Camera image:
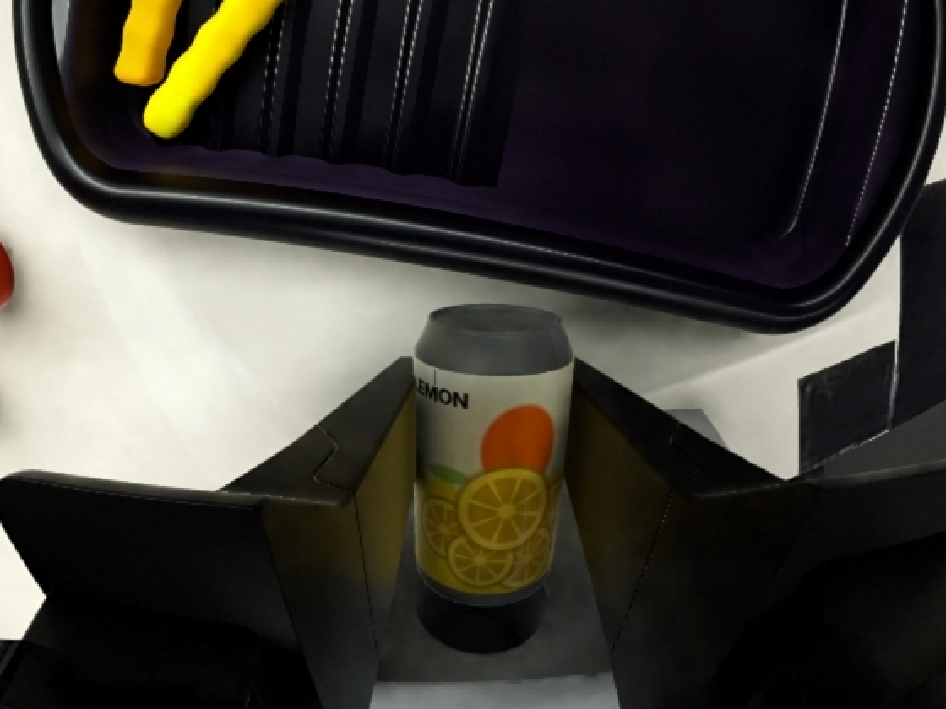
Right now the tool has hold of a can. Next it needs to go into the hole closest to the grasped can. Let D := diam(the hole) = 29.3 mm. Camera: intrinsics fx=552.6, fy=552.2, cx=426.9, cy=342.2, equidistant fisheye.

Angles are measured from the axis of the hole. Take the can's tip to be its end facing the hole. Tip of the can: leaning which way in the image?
Right
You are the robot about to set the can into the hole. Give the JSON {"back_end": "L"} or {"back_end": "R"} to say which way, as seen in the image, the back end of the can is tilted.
{"back_end": "L"}
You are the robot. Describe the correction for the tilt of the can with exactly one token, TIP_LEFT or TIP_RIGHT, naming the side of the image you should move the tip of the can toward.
TIP_LEFT
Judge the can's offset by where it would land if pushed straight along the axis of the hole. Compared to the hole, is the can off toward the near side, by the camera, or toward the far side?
Toward the far side, 1.8 mm.
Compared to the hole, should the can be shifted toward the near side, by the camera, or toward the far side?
Toward the near side, 1.8 mm.
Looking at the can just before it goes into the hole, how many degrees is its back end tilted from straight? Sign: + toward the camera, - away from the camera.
-12°
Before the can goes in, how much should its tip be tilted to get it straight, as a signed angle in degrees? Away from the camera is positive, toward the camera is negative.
+12°
